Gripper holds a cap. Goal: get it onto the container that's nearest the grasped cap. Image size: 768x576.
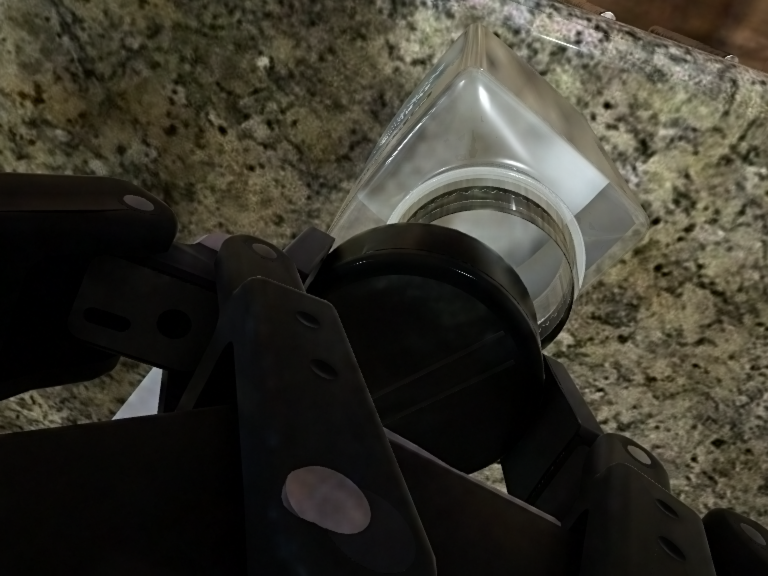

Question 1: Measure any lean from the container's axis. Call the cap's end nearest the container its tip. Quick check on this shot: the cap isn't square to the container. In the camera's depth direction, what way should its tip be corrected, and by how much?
Toward the camera, 4°

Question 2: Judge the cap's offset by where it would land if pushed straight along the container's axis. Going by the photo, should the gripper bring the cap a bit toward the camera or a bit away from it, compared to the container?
A bit toward the camera, 2 mm.

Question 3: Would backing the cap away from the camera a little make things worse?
Yes

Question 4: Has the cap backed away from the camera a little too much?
Yes

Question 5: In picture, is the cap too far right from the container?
No
